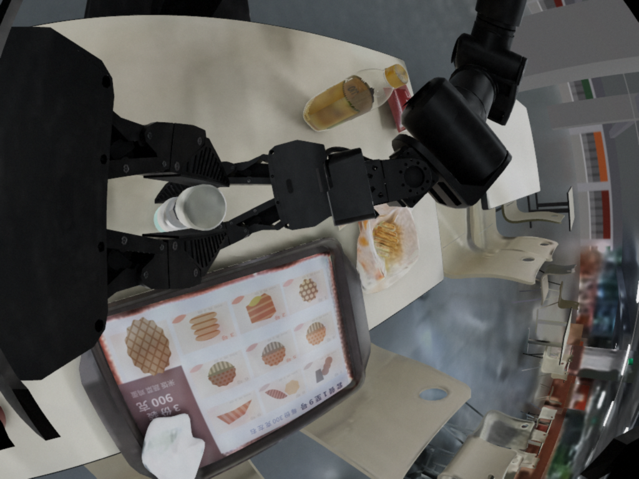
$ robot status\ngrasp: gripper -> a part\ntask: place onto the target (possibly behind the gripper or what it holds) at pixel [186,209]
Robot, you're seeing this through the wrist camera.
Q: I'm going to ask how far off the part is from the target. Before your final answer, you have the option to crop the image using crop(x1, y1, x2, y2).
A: crop(140, 140, 240, 240)
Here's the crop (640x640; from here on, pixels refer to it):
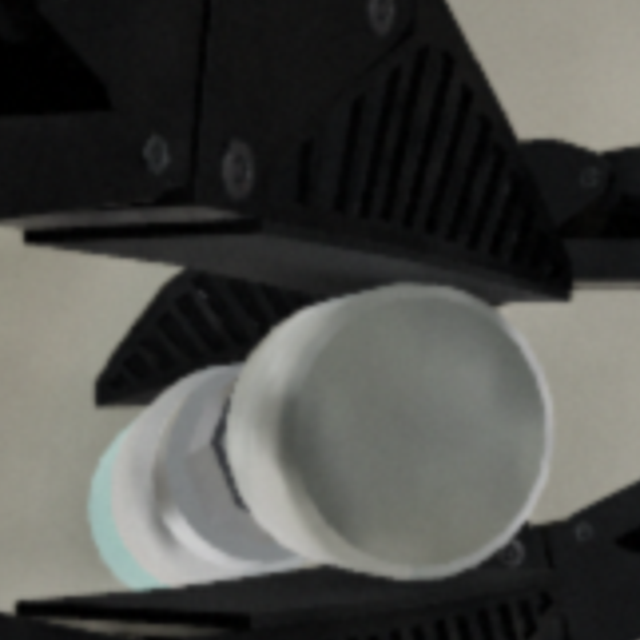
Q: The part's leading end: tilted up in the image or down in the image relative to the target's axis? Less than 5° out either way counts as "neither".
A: up
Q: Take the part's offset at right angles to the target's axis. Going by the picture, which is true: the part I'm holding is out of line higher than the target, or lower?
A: lower
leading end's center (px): (354, 432)
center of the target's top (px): (297, 442)
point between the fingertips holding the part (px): (453, 433)
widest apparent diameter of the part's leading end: 269 px
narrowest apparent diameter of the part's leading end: 250 px
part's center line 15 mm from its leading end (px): (392, 431)
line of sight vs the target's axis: 14.5°
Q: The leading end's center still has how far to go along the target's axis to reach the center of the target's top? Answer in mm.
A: Hard to tell from nearly end-on: about 48 to 77 mm. A side view would help.
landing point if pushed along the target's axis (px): (263, 479)
